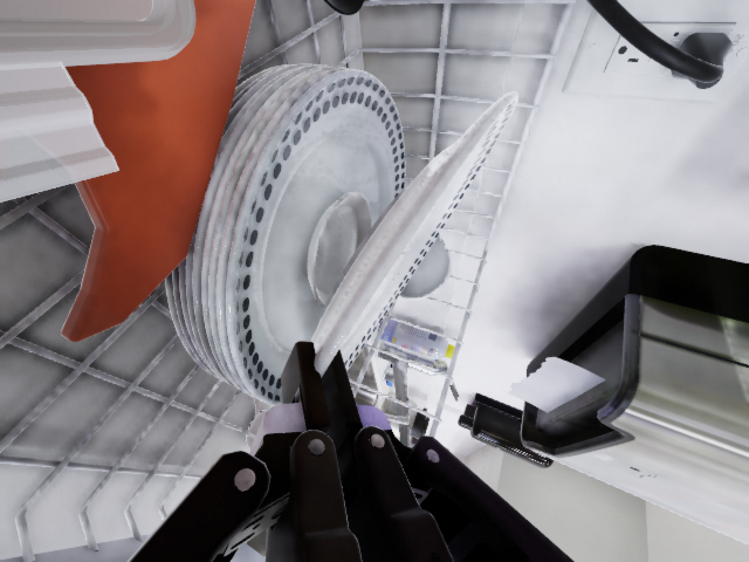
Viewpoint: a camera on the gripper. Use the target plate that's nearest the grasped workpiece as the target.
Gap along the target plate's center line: 28.5 mm
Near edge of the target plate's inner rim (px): (246, 225)
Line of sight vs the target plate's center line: 67 degrees
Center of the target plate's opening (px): (352, 255)
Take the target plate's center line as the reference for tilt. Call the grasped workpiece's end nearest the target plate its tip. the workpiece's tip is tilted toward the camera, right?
yes
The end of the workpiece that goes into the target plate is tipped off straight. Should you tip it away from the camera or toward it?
away
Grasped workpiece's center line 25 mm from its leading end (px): (400, 278)
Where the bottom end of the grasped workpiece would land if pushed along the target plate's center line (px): (341, 251)
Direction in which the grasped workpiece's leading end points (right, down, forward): [-0.82, -0.55, 0.12]
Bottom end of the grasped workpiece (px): (373, 261)
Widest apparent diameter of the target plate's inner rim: 331 px
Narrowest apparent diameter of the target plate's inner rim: 146 px
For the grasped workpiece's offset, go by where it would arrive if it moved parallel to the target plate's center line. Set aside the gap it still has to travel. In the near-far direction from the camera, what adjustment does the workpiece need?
Move it farther from the camera.
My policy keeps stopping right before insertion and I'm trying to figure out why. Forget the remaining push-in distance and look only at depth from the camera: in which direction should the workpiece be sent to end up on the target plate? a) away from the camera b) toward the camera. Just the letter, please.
a
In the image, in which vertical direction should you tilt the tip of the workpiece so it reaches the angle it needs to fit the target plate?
Down
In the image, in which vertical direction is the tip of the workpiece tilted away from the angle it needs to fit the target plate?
Up
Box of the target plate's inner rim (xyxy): [235, 79, 404, 401]
